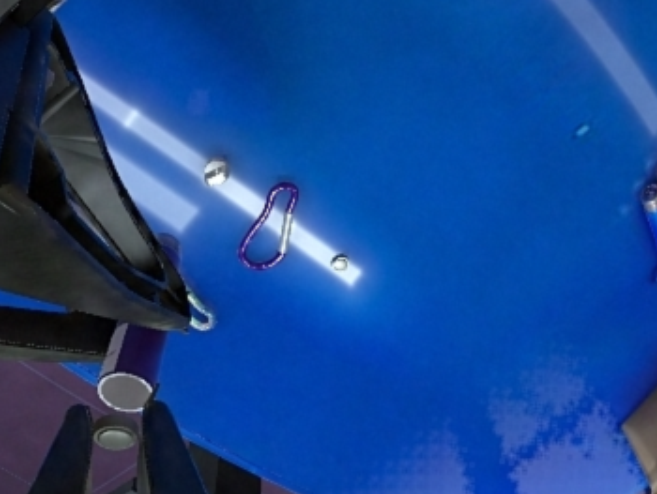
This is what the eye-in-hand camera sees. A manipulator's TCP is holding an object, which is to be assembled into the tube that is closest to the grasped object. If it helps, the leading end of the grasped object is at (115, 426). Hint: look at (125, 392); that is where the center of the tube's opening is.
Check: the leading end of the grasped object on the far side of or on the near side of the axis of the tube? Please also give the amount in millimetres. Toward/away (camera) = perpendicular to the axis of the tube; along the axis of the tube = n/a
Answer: 2.3 mm to the near side
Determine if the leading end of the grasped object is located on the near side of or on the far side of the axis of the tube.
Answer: Near side
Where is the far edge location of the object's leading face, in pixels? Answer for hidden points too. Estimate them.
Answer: (112, 438)
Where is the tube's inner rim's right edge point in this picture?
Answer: (150, 399)
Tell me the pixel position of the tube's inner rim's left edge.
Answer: (101, 386)
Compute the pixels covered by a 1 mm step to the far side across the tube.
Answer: 3.0
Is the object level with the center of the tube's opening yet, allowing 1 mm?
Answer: No
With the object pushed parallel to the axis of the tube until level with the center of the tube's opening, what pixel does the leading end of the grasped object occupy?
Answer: (127, 386)
